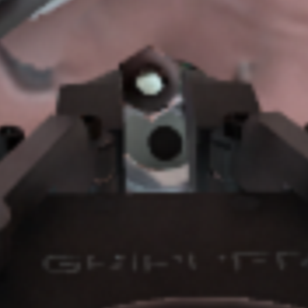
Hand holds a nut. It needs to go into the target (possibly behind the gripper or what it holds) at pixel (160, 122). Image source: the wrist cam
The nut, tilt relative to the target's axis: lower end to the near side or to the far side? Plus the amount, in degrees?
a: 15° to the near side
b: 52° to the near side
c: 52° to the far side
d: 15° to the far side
d

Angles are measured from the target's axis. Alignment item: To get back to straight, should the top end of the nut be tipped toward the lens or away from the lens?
The top end should be tipped 15° away from the lens.

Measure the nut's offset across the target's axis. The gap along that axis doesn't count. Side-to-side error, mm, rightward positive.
-3.6 mm

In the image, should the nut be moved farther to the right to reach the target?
Yes

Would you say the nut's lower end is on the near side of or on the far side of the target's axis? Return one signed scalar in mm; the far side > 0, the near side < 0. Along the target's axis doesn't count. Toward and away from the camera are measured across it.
-4.1

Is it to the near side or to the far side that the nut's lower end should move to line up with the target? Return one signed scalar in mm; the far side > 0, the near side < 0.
4.1
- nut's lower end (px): (149, 85)
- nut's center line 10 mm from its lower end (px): (150, 80)

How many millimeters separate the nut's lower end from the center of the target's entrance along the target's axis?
Can't tell exactly from this far: roughly 12 to 40 mm. A closer look would help.
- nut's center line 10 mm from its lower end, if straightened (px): (150, 68)
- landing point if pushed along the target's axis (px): (145, 135)
